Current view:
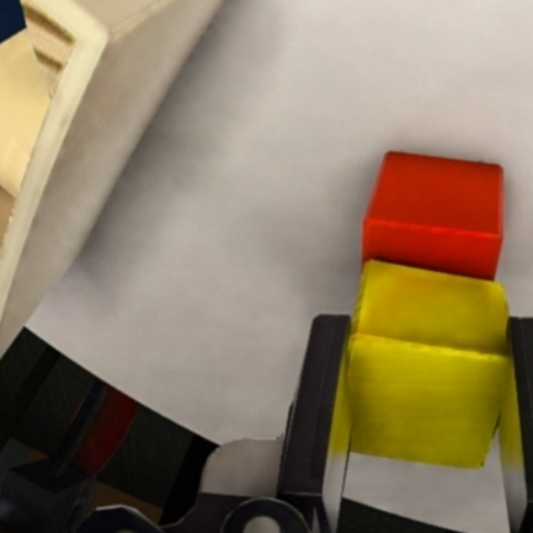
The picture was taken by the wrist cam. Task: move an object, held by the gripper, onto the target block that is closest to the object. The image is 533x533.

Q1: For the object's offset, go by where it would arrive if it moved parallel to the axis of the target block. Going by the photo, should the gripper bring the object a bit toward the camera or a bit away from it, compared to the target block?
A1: A bit toward the camera, 9.2 mm.
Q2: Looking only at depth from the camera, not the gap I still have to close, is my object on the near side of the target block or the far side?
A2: It's on the far side.
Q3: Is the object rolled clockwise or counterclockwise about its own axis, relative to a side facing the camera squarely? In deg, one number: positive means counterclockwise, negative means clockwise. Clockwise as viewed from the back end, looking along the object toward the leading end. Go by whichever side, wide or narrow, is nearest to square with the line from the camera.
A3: -11
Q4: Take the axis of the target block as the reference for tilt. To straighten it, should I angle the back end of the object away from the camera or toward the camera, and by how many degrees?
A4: Away from the camera, 14 degrees
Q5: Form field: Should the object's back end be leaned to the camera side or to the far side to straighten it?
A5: The back end should be leaned 14° to the far side.
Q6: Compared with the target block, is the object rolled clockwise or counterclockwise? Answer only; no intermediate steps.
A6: Clockwise
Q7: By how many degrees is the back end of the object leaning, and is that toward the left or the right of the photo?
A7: 4°, toward the right.
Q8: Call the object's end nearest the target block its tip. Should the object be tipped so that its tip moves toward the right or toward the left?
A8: Its tip should move toward the right.
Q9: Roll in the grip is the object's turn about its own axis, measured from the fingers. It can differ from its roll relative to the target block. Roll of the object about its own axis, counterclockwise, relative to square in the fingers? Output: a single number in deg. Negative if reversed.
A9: -10
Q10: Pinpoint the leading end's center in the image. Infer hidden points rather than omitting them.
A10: (422, 326)
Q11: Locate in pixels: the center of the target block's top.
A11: (426, 280)
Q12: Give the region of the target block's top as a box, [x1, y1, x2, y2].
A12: [359, 218, 504, 331]
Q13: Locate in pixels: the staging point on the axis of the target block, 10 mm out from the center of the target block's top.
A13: (421, 312)
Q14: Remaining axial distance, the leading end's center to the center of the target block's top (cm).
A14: 0.56 cm
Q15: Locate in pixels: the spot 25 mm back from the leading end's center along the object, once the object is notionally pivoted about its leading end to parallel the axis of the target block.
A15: (408, 419)
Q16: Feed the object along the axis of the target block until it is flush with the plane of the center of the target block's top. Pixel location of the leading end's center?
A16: (425, 308)
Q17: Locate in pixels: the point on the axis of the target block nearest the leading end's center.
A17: (424, 298)
